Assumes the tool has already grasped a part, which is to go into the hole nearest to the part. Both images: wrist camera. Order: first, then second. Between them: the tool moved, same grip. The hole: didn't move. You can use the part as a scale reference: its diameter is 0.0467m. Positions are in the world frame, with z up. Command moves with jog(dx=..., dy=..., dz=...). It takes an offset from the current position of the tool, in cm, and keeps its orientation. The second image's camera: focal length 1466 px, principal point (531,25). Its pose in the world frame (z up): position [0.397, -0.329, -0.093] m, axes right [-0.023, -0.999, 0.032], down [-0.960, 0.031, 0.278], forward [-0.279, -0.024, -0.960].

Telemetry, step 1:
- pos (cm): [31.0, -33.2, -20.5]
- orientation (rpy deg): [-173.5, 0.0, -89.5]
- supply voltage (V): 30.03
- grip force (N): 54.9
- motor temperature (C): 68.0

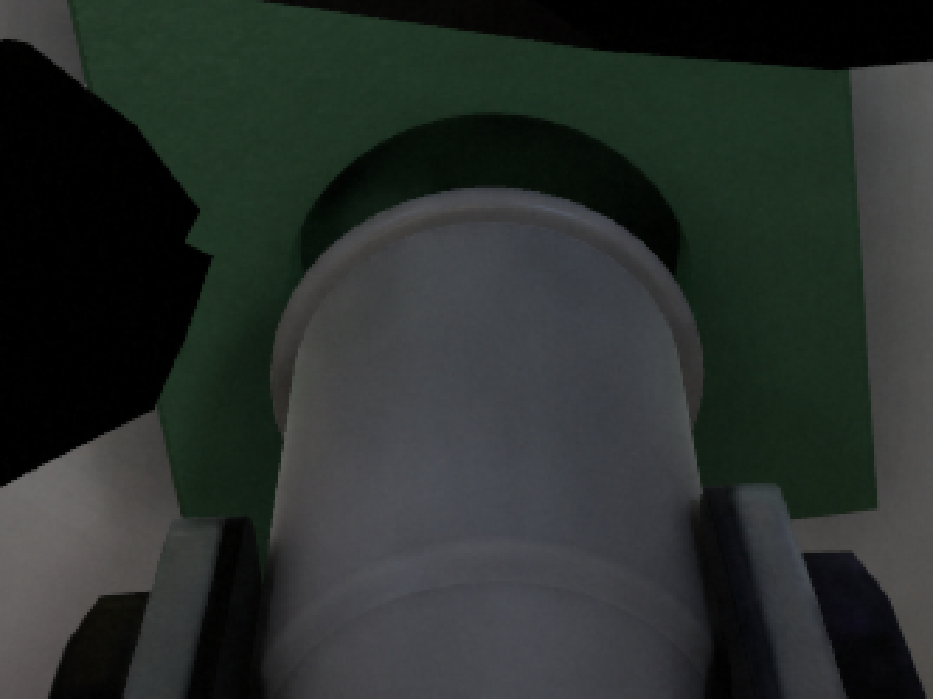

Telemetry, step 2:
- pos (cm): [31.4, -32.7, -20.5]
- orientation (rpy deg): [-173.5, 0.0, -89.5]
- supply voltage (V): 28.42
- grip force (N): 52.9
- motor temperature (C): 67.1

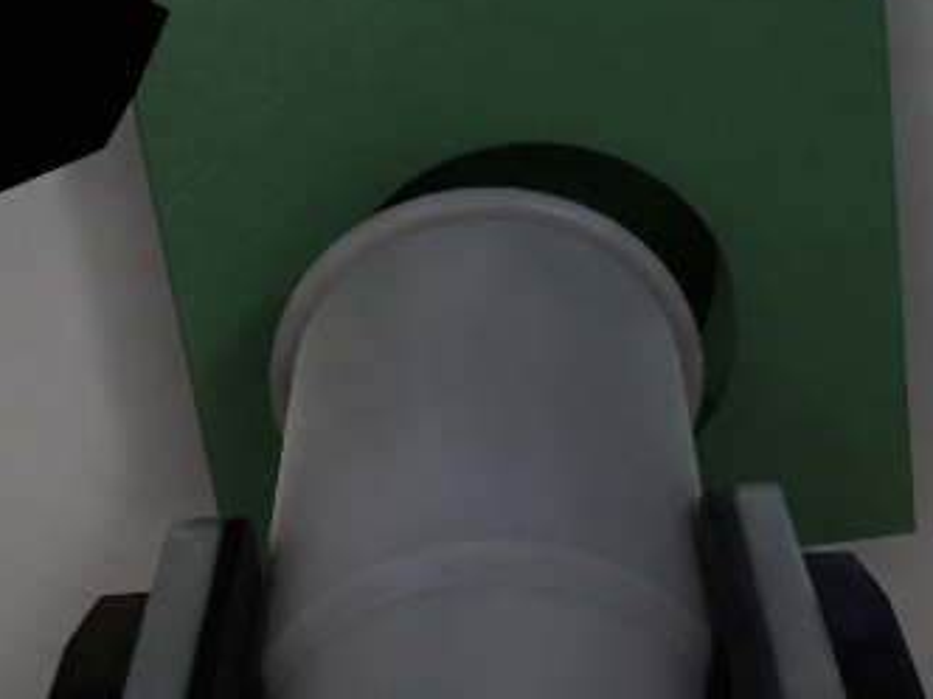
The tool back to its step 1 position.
jog(dx=-0.4, dy=-0.5, dz=0.0)
